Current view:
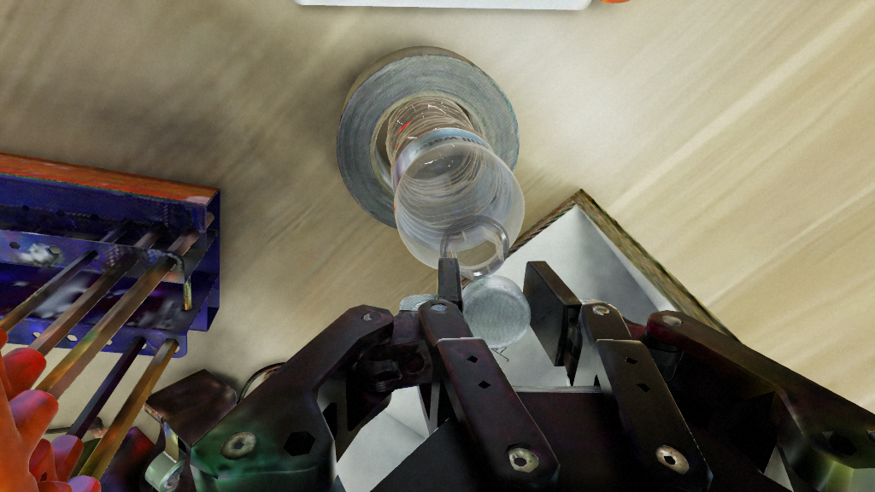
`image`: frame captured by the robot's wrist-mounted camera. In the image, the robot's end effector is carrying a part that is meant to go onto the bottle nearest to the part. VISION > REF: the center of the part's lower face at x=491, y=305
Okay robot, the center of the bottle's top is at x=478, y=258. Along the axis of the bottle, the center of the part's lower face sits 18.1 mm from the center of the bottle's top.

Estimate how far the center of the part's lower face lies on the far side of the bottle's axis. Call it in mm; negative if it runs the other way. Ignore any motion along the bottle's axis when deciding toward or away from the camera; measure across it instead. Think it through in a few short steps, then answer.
Leading end at x=491, y=305, bottle at x=478, y=258
Gap along the axis ≈ 18.1 mm
Pushed straight on, it lands at x=481, y=279
Its miss has a component of 20.6 px away from the camera
Scale that way ≈ 2.03 px/mm
Offset = 20.6 / 2.03 = 10.1 mm
So: 10.1

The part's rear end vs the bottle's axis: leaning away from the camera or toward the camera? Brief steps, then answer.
Leading end at x=491, y=305
10 mm back along its center line: x=496, y=320
If it were straight, that would be at x=497, y=322
The difference has a component of 2.6 px toward the camera
At about 2.14 px/mm, that's 2.6 / 2.14 = 1.2 mm
Its rear end leans asin(1.2 / 10) = 7° that way, so its leading end points away from the camera
So: Toward
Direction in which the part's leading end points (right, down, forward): [-0.07, -0.39, 0.92]
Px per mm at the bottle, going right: 2.5
